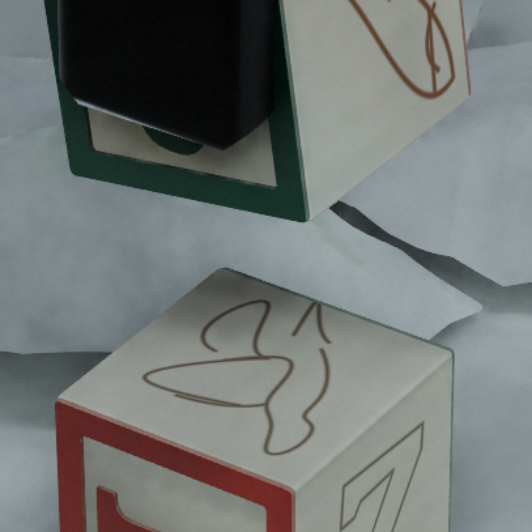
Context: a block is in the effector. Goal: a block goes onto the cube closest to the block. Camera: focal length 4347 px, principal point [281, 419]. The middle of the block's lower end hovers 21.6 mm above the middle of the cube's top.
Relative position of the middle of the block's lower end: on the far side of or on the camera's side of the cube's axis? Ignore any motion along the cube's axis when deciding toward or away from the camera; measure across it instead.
Far side
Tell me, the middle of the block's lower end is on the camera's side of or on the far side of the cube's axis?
Far side
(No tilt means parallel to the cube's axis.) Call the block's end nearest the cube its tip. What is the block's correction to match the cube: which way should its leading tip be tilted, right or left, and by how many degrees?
Left, 6.4 degrees
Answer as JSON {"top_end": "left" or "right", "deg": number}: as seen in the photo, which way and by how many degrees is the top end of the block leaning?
{"top_end": "left", "deg": 6.4}
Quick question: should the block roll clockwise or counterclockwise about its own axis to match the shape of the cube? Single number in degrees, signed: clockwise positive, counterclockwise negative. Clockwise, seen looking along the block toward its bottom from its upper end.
-0.1
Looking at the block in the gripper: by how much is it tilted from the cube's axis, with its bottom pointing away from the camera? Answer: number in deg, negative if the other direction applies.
-5.2
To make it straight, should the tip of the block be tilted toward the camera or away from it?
The tip should be tilted 5.2° away from the camera.
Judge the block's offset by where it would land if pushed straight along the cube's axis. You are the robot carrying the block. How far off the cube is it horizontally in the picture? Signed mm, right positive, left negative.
+1.8 mm
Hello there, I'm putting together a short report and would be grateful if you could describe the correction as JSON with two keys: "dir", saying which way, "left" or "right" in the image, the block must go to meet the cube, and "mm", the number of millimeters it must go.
{"dir": "left", "mm": 1.8}
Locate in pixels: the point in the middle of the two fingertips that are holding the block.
[267, 41]
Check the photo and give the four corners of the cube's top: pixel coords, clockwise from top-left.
[50, 397], [221, 262], [458, 348], [293, 492]
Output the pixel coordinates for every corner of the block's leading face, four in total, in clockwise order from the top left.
[69, 176], [239, 54], [473, 97], [308, 226]
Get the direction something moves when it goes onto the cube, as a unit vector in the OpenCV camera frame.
[0.00, 0.82, 0.57]
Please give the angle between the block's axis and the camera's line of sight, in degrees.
64.4 degrees
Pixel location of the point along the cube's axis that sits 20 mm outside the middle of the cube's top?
[254, 207]
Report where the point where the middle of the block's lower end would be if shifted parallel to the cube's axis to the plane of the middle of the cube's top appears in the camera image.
[273, 313]
